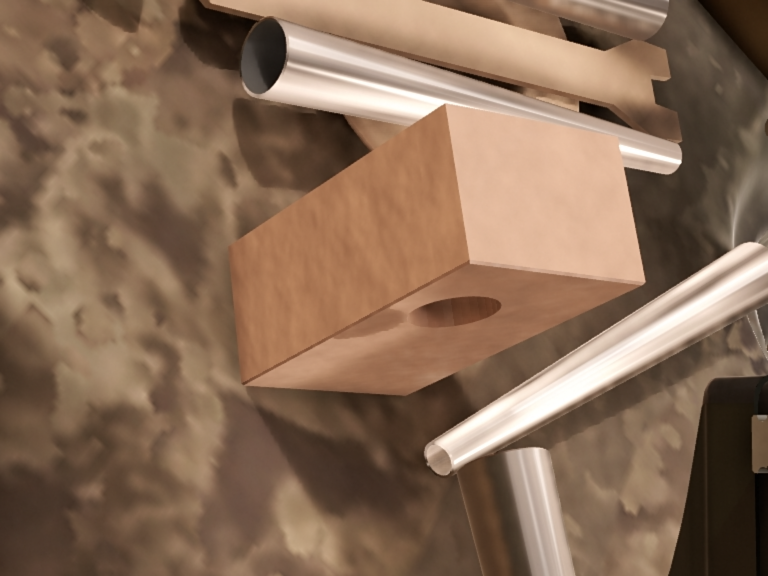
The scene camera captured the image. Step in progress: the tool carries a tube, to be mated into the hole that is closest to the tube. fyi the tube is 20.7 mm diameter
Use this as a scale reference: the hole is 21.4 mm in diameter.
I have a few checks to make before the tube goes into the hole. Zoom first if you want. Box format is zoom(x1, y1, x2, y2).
zoom(220, 216, 580, 576)
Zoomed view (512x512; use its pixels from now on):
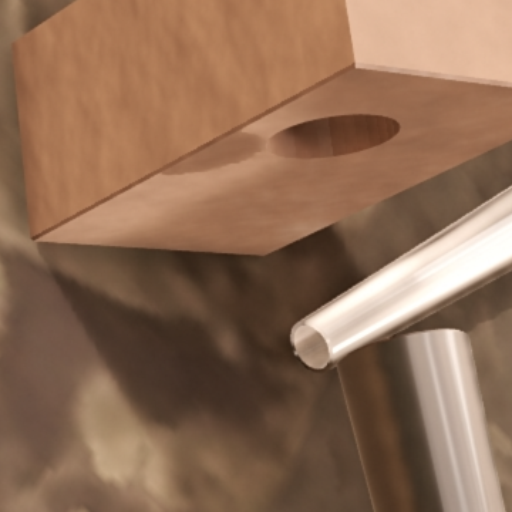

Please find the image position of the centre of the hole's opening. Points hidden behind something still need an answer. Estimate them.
(333,137)

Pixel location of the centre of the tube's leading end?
(402,349)

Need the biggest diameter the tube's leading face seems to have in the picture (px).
136

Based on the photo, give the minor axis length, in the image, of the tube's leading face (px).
30

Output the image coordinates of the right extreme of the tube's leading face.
(468,334)

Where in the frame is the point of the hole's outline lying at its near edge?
(329,116)

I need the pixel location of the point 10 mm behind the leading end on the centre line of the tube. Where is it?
(417,412)

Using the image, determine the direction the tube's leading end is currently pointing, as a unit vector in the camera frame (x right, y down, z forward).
[-0.20, -0.92, 0.33]

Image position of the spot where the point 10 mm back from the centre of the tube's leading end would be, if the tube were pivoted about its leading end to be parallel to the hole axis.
(412,413)

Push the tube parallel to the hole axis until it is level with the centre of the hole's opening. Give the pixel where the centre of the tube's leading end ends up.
(368,131)

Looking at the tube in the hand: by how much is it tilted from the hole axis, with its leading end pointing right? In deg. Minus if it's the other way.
-4

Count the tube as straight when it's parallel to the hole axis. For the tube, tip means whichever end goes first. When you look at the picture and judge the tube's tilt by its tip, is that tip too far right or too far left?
The tip is too far left.

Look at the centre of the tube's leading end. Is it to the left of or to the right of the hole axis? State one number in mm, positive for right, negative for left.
5.6

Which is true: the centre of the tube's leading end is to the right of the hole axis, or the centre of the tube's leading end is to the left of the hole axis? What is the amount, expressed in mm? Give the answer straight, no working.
5.6 mm right
